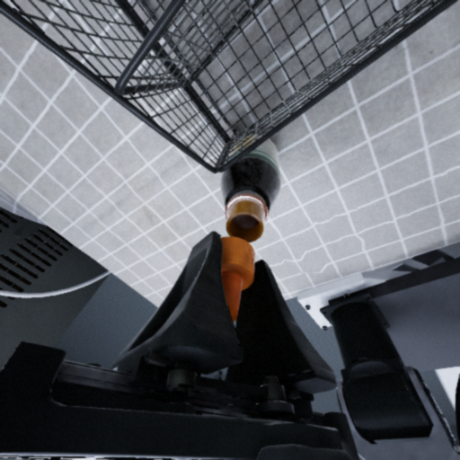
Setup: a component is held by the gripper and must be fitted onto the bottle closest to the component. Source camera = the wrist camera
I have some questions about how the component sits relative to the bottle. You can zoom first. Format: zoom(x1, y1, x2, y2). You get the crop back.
zoom(150, 190, 310, 350)
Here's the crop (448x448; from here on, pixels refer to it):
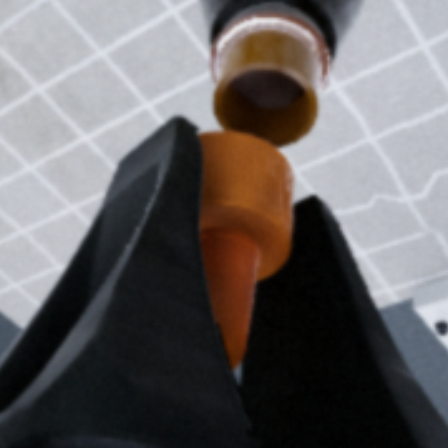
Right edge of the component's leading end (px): (293, 185)
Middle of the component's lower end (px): (225, 178)
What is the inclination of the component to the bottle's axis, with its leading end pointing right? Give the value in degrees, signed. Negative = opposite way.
-4
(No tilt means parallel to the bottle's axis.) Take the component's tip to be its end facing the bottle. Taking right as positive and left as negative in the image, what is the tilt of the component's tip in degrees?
-4°
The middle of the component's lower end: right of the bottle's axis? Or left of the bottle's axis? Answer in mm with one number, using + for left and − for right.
6
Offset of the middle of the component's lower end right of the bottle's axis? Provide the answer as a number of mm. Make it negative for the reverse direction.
-6
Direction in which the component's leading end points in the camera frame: [0.06, -0.67, 0.74]
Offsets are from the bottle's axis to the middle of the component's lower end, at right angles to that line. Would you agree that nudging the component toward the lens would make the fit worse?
No
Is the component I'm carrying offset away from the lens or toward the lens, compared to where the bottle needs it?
It's offset away from the lens.
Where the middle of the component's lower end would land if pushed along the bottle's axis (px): (232, 145)
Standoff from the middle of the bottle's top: 13 mm
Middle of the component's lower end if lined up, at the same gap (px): (260, 140)
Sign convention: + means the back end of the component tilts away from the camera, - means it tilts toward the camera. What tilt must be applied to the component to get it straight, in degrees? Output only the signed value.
-6
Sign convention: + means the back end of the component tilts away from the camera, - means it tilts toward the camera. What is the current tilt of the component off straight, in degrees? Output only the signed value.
+6
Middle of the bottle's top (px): (264, 107)
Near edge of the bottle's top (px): (272, 62)
